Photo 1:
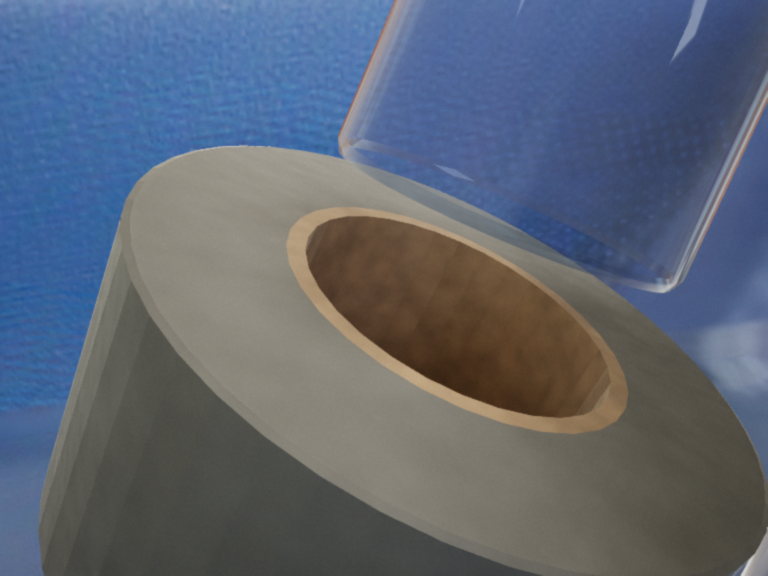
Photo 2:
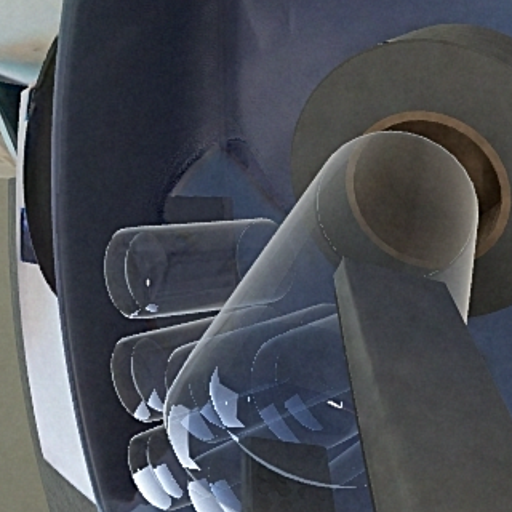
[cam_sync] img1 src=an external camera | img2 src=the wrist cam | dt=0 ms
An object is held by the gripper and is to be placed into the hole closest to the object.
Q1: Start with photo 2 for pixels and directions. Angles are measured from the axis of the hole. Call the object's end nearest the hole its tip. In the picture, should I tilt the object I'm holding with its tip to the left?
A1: No
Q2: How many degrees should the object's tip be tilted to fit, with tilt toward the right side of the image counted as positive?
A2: 10°
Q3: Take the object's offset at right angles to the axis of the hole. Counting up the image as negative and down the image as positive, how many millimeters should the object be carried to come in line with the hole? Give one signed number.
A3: +2.0 mm
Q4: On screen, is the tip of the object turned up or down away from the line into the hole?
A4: down
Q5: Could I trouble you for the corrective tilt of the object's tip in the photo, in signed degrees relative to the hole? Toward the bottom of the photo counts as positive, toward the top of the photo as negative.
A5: -3°
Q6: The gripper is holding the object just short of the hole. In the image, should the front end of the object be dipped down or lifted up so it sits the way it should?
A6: up
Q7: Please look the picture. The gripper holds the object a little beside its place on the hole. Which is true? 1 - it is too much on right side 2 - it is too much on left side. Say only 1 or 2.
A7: 2
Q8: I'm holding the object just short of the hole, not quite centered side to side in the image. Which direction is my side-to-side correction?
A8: Rightward.
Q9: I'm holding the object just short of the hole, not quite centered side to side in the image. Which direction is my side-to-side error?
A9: Leftward.
